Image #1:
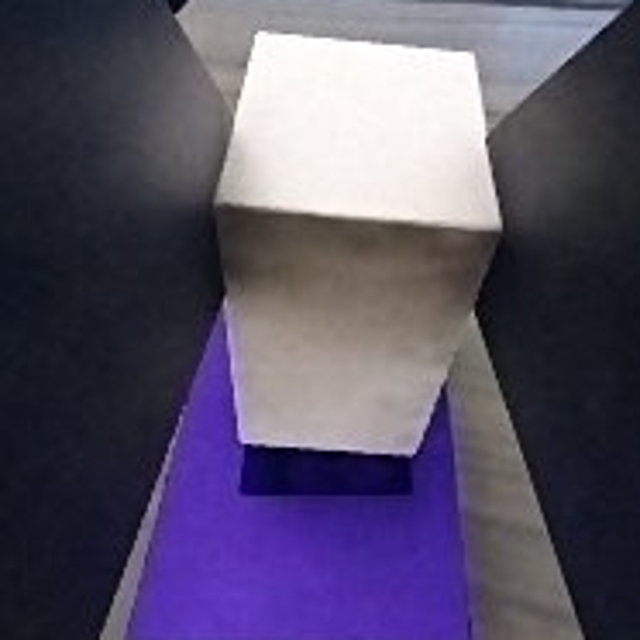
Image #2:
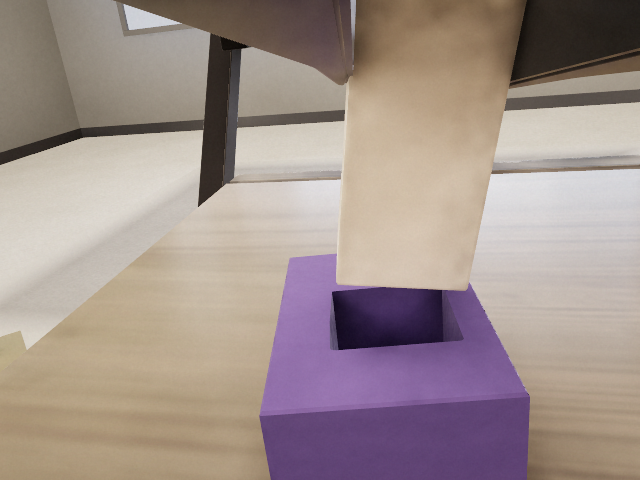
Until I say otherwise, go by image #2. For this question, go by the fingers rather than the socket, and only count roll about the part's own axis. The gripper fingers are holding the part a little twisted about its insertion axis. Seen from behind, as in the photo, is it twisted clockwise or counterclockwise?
Clockwise
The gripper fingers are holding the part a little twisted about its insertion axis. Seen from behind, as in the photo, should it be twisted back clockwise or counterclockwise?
Counterclockwise
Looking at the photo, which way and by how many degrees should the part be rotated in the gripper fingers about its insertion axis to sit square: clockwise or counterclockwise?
counterclockwise, 2°
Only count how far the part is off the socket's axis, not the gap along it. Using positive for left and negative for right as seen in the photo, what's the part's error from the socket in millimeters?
-2.3 mm
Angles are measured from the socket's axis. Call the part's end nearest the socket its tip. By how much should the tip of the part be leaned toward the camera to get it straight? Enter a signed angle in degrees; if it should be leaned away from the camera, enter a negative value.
6°
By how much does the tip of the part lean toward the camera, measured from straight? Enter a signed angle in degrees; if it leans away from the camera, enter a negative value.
-6°
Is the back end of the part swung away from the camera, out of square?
No
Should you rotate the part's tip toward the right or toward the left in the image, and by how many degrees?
Toward the right, 10°
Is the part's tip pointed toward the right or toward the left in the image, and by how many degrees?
Toward the left, 10°
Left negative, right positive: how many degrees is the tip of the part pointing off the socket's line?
-10°
